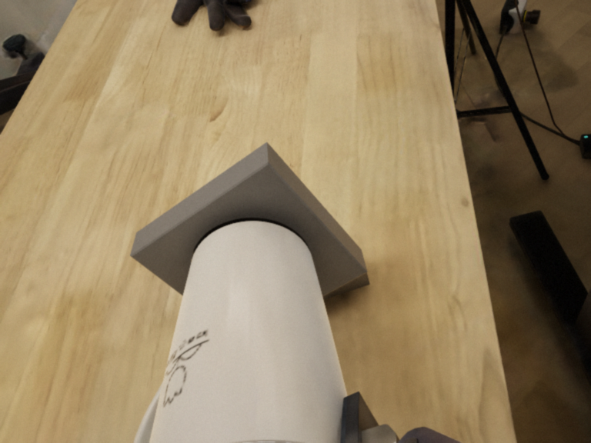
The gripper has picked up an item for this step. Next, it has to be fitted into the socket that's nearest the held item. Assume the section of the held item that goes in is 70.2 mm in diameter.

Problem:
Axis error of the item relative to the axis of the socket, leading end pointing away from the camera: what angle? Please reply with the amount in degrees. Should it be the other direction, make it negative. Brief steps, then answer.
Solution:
Leading end at (252, 265)
50 mm back along its center line: (253, 334)
If it were straight, that would be at (253, 334)
The difference has a component of 0.3 px away from the camera
At about 1.33 px/mm, that's 0.3 / 1.33 = 0.2 mm
Its rear end leans asin(0.2 / 50) = 0° that way
Answer: 0
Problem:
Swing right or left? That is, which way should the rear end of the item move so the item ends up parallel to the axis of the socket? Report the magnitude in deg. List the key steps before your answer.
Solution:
Leading end at (252, 265)
50 mm back along its center line: (253, 334)
If it were straight, that would be at (253, 334)
The difference has a component of 0.1 px right
At about 2.05 px/mm, that's 0.1 / 2.05 = 0.0 mm
Its rear end leans asin(0.0 / 50) = 0° that way
Answer: 0 degrees
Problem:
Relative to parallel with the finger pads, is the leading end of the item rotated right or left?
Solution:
Right
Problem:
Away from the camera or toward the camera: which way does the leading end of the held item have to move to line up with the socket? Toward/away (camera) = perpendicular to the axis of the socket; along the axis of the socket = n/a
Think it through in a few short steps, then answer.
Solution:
Leading end at (252, 265), socket at (252, 265)
Gap along the axis ≈ 8.4 mm
Pushed straight in, it lands at (252, 255)
Its miss has a component of 10.1 px toward the camera
Scale that way ≈ 1.26 px/mm
Offset = 10.1 / 1.26 = 8.0 mm
Answer: Away
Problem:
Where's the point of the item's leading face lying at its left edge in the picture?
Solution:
(193, 266)
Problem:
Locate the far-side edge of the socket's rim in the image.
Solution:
(252, 306)
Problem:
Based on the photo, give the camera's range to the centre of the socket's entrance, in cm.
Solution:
29.7 cm
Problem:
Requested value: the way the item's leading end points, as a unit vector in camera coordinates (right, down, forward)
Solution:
[-0.08, -0.61, 0.79]
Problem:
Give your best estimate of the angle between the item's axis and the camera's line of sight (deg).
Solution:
43 degrees
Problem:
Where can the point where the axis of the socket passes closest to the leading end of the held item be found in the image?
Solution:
(252, 275)
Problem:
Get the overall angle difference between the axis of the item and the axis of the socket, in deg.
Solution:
0 degrees
